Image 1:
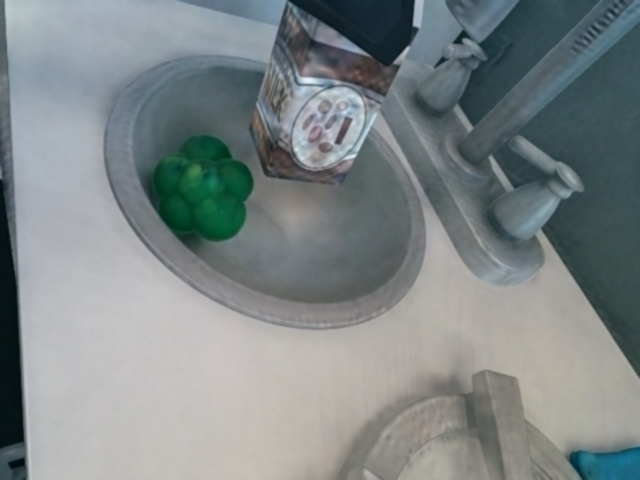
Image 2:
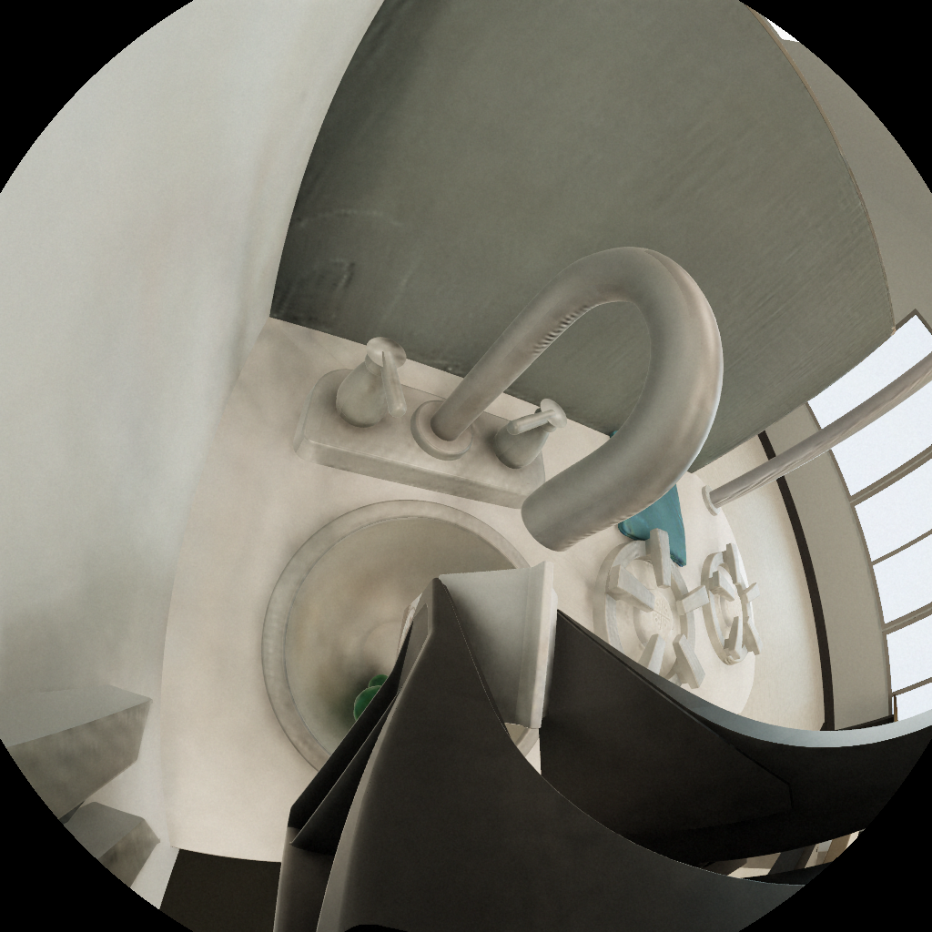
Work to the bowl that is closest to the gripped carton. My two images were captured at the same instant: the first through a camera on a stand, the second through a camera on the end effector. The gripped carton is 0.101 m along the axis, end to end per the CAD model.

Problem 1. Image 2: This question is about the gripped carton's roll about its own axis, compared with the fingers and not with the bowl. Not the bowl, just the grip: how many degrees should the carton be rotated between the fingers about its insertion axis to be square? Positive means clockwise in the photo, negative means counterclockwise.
3°
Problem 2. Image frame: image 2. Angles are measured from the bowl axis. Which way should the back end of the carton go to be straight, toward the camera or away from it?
Away from the camera, by 13°.
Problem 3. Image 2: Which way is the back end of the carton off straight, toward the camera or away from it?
Toward the camera, by 13°.
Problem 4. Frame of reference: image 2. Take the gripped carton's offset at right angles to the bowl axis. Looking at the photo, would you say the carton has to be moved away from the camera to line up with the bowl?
Yes
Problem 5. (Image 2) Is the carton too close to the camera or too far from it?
Too close
